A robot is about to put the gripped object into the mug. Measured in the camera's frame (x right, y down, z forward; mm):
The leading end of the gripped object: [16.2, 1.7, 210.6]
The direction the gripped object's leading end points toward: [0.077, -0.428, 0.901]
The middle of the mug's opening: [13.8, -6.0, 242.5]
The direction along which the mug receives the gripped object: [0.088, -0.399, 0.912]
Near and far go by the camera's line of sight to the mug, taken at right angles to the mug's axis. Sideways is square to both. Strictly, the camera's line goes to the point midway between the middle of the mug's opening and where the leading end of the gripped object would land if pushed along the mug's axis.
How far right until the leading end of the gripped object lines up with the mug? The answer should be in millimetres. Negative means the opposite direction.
-5
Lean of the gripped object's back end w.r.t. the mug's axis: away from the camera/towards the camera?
away
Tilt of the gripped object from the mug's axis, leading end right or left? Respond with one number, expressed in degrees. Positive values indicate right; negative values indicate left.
-1
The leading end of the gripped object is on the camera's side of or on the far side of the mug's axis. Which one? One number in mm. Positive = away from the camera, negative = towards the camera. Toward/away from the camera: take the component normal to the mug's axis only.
-6
